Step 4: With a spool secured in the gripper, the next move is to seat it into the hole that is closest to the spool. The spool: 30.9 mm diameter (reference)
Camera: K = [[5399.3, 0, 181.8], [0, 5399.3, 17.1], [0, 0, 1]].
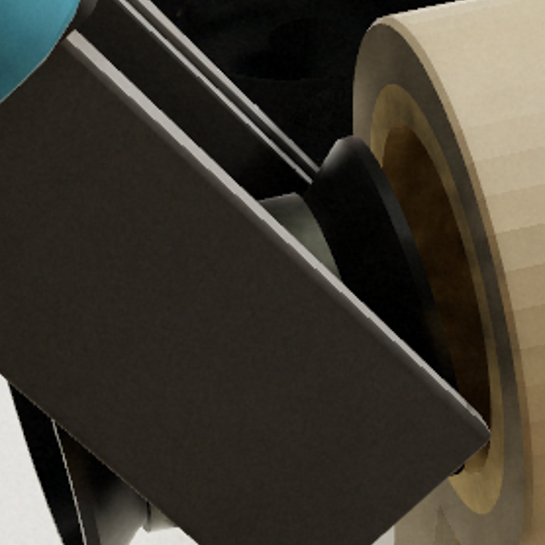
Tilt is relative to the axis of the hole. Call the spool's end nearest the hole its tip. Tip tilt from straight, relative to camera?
3° toward the camera.
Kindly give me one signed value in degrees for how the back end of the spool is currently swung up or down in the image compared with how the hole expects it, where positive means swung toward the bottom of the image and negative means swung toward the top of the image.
+5°
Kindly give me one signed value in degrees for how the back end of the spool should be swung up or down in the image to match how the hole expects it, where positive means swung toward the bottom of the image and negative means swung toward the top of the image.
-5°
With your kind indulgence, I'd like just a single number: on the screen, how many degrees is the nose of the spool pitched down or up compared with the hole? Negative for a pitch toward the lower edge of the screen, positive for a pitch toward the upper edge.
+5°
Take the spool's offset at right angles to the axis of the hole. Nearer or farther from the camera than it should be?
nearer
